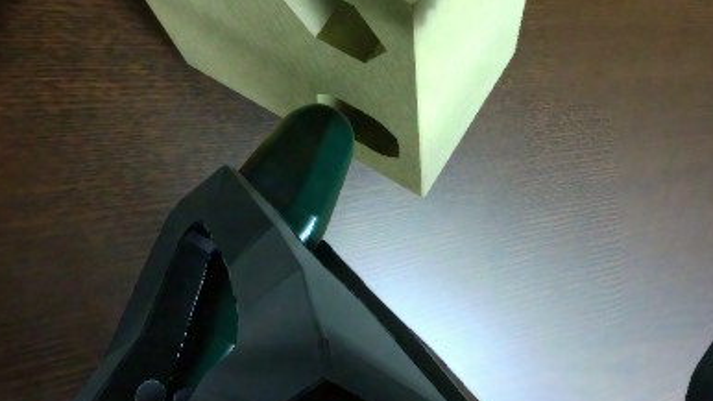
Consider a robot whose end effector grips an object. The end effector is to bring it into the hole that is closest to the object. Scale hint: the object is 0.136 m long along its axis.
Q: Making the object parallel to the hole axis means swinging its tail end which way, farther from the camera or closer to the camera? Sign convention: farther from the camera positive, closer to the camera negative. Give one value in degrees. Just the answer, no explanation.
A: 4.6

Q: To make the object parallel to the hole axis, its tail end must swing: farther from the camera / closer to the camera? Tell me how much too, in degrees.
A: 4.6° farther

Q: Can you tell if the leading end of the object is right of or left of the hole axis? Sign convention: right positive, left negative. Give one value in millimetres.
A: -6.1

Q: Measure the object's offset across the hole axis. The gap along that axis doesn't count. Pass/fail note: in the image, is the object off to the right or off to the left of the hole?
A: Off to the left

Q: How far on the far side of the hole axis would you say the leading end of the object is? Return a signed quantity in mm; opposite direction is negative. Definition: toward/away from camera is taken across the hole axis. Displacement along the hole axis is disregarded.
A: -8.2

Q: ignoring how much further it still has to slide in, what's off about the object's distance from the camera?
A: it's too close

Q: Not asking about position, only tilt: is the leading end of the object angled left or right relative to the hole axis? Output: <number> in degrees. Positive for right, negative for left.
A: -5.2

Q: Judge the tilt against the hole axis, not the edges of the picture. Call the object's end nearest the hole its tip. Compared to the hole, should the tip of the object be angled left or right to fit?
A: Right.

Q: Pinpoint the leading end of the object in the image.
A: [333, 111]

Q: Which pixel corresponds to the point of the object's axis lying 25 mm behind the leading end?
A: [272, 218]

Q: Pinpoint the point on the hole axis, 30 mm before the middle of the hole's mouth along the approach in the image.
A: [278, 244]

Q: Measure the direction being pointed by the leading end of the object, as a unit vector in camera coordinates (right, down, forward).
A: [0.44, -0.82, 0.37]

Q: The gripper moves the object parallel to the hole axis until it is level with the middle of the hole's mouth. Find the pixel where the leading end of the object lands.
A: [340, 100]

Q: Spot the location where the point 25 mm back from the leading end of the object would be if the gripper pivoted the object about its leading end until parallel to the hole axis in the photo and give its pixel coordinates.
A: [261, 214]

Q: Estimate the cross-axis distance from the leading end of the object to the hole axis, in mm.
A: 10.3
